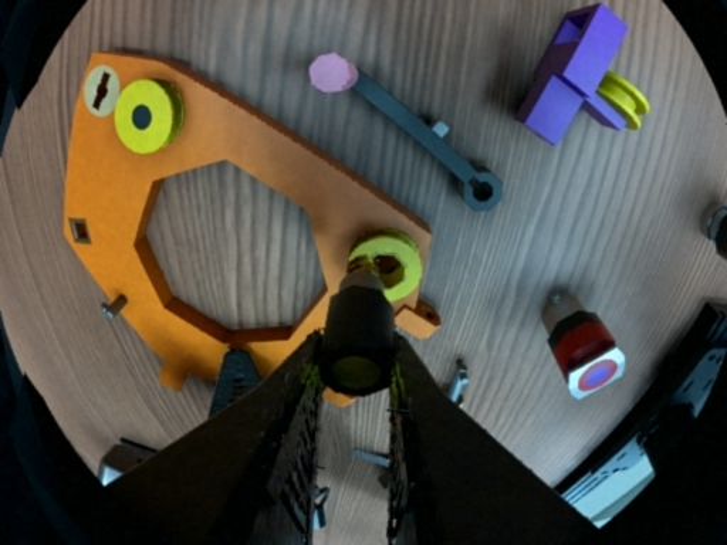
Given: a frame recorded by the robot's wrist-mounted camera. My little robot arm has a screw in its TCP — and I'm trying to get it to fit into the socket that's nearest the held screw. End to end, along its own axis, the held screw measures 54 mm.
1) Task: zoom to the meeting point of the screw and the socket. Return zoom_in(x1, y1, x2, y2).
zoom_in(270, 150, 480, 360)
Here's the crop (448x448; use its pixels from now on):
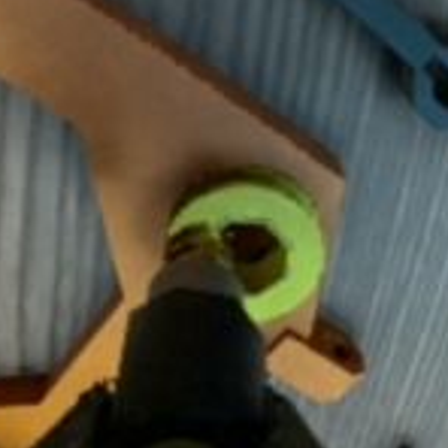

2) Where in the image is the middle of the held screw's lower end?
(198, 248)

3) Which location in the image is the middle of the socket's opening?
(244, 259)

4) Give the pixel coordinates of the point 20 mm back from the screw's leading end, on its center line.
(194, 314)

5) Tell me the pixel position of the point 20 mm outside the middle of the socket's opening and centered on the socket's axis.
(244, 314)

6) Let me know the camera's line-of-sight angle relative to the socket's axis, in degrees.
32°

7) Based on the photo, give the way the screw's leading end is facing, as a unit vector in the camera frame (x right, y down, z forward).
[0.03, -0.54, 0.84]

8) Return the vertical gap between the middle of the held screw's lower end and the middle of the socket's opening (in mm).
18.0 mm

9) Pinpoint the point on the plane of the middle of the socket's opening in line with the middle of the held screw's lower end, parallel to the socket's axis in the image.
(202, 202)

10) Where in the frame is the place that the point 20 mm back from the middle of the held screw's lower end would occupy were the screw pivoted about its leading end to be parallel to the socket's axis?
(193, 312)

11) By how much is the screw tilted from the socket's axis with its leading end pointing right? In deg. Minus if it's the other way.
-1

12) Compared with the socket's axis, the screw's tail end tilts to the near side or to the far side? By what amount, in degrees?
Far side, 1°

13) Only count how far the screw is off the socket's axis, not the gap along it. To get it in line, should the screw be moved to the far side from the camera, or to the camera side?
To the far side from the camera, 13.1 mm.

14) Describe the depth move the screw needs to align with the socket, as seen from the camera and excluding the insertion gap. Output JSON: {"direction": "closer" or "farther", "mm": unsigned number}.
{"direction": "farther", "mm": 13.1}

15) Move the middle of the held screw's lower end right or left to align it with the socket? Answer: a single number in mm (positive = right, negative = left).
+8.8

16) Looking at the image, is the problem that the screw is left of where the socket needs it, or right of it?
It's left of it.
